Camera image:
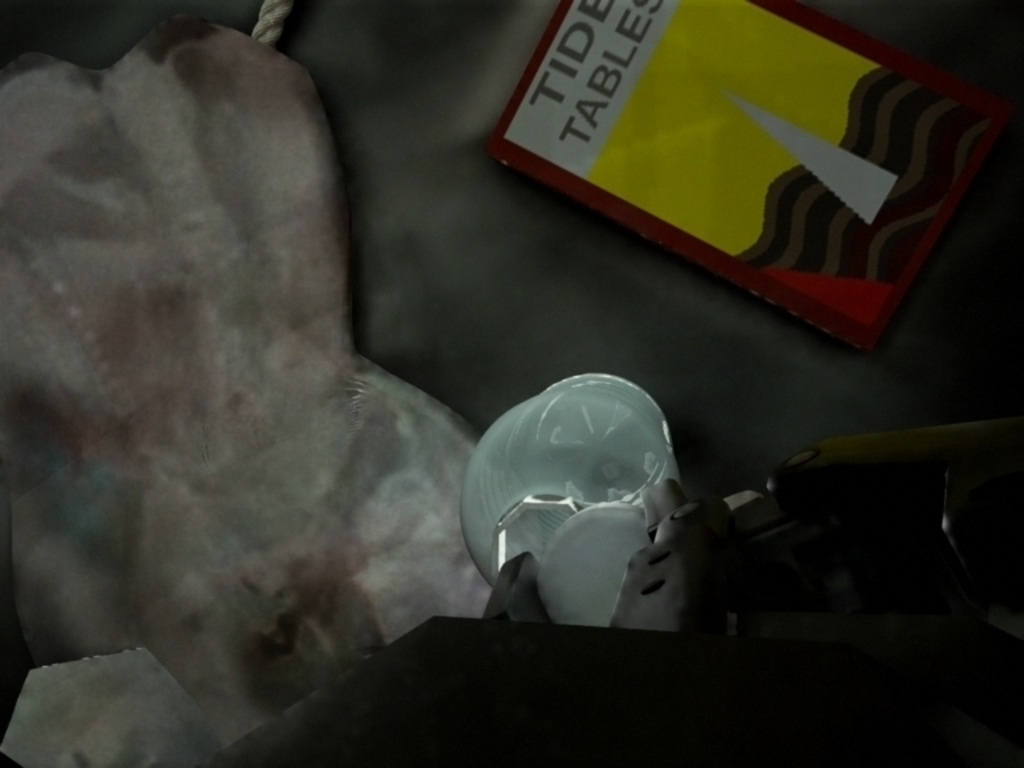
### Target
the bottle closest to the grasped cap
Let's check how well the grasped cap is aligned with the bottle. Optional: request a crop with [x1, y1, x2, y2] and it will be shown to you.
[390, 368, 790, 768]
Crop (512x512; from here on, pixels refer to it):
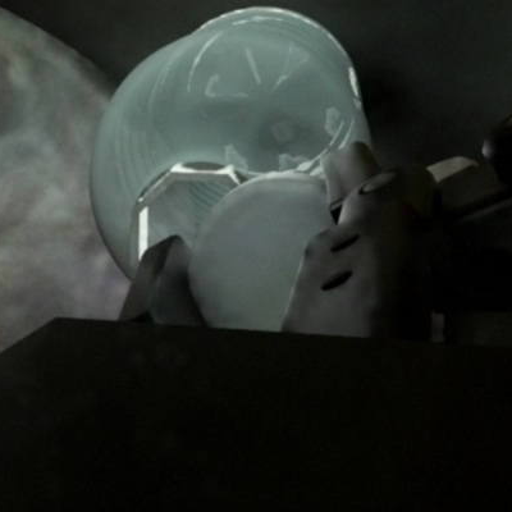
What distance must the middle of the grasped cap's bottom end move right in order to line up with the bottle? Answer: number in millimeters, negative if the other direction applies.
-15.1
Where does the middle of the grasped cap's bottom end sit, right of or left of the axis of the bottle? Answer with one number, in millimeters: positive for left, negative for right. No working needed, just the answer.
-15.1
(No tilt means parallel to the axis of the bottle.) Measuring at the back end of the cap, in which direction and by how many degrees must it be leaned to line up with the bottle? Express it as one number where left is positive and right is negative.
-4°
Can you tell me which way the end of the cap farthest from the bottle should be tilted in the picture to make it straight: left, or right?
Right
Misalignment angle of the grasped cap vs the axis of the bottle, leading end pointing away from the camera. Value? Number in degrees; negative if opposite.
5
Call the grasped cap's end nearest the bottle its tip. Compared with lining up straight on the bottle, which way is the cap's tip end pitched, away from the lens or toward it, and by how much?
Away from the lens, 5°
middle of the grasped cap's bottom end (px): (288, 263)
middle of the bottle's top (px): (199, 240)
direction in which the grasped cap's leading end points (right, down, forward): [0.20, 0.05, 0.98]
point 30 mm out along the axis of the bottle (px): (175, 294)
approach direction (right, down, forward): [0.15, -0.05, 0.99]
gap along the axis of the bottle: 4.0 mm
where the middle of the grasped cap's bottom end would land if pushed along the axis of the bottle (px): (289, 257)
